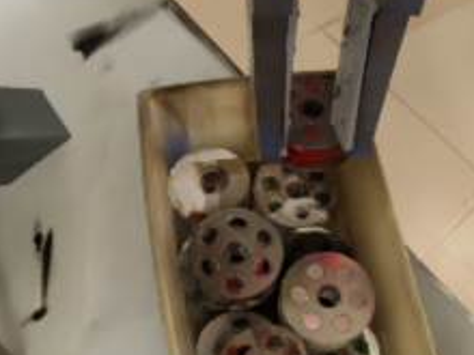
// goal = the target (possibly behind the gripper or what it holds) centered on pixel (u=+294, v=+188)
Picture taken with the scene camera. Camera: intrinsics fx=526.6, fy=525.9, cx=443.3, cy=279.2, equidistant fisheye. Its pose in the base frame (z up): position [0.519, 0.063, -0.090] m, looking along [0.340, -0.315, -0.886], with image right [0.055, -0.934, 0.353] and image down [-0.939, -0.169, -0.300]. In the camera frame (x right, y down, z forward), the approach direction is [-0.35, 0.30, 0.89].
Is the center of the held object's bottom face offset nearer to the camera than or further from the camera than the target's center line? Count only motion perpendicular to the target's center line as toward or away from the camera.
Further
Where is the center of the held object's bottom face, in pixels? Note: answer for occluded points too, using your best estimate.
(308, 135)
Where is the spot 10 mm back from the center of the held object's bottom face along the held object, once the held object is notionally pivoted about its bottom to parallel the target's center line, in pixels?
(313, 115)
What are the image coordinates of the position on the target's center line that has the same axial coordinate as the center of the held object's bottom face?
(303, 153)
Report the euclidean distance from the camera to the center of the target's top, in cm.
16.4 cm
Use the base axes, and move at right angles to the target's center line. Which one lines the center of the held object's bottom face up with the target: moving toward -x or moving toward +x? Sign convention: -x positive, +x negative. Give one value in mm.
6.1
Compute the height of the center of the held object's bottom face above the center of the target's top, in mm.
20.9 mm
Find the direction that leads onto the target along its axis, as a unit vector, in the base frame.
[0.00, 0.00, -1.00]
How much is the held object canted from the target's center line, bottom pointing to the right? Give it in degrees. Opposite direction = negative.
3.1
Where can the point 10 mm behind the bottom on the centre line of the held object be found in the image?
(312, 111)
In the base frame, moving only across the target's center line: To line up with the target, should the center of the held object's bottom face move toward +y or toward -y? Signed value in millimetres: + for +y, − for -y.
0.3
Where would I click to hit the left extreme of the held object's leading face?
(262, 127)
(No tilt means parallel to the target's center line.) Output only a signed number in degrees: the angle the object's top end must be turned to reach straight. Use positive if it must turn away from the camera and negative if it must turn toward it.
-7.3
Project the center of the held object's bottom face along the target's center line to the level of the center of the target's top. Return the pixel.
(299, 171)
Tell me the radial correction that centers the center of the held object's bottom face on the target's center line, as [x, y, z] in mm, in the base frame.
[-6.1, 0.3, 0.0]
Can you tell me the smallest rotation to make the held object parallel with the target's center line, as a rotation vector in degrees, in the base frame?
[3, -7, 0]
